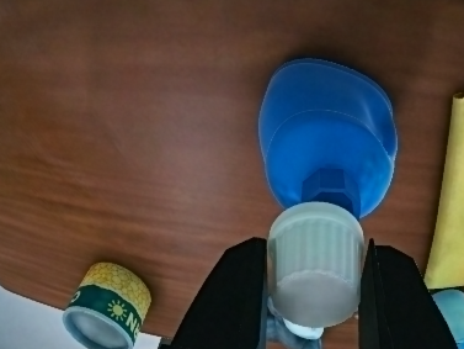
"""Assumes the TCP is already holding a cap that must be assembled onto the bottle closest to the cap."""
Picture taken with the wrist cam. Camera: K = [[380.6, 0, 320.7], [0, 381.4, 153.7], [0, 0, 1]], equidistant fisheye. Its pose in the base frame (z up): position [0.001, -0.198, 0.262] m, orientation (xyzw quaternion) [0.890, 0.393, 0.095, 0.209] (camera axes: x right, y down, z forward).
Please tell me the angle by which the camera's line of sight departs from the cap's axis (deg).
39.3

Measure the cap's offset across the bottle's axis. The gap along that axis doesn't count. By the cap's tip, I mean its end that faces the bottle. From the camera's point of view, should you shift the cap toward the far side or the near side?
The far side

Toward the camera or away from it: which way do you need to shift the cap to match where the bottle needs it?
Away

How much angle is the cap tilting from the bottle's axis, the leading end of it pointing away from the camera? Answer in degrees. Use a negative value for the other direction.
0.0

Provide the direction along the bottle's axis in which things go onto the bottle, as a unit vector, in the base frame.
[0.00, 0.00, -1.00]

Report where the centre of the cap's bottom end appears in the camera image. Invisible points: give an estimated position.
[316, 238]

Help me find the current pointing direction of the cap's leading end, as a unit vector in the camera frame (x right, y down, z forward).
[0.00, -0.45, 0.89]

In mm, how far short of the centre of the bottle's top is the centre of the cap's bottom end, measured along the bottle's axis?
18.3 mm

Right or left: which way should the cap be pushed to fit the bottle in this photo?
It should be pushed to the right.

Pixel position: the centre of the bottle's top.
[330, 213]

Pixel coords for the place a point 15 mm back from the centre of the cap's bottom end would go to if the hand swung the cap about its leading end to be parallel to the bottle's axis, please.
[315, 276]

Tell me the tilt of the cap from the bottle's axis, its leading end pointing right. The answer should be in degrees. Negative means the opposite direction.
0.0

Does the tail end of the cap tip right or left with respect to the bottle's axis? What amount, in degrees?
0.0 deg

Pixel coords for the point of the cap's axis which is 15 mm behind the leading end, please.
[315, 276]

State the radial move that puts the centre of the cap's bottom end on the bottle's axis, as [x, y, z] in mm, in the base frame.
[6.4, 0.2, 0.0]

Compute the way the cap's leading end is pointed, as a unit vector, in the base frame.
[0.00, 0.00, -1.00]

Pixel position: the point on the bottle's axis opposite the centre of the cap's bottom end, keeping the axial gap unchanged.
[332, 251]

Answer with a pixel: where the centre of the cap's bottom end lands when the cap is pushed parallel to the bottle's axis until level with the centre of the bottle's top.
[316, 201]

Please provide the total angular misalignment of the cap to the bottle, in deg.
0.0
